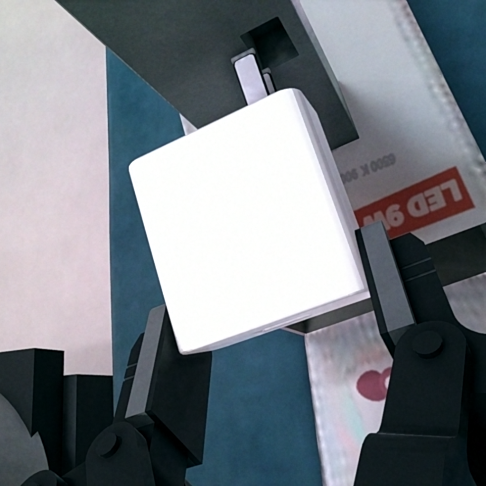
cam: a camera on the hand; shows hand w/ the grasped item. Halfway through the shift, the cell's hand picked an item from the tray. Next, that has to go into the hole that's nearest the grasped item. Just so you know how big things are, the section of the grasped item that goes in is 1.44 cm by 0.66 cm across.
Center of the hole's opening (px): (270, 46)
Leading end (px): (250, 63)
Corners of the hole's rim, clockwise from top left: (239, 36), (277, 15), (299, 55), (264, 72)
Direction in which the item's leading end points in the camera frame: [-0.30, -0.93, 0.23]
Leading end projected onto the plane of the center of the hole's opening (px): (248, 58)
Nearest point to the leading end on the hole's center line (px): (272, 51)
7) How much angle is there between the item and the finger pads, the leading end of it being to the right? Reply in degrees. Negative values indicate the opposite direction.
1
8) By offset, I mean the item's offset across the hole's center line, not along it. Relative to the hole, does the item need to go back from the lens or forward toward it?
Forward toward the lens, 1.6 mm.
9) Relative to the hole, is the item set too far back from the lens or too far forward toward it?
Too far back from the lens, 1.6 mm.
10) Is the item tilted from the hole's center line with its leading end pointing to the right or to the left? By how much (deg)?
1 deg left
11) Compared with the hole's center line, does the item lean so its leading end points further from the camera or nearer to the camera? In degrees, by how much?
7 deg nearer
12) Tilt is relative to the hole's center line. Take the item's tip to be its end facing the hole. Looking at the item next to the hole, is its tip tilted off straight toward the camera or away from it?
Its tip is tilted off toward the camera.
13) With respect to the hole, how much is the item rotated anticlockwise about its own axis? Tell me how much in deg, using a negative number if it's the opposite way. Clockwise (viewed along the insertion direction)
0
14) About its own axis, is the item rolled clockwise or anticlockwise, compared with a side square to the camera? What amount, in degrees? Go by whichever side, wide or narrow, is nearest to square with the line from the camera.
11 deg anticlockwise
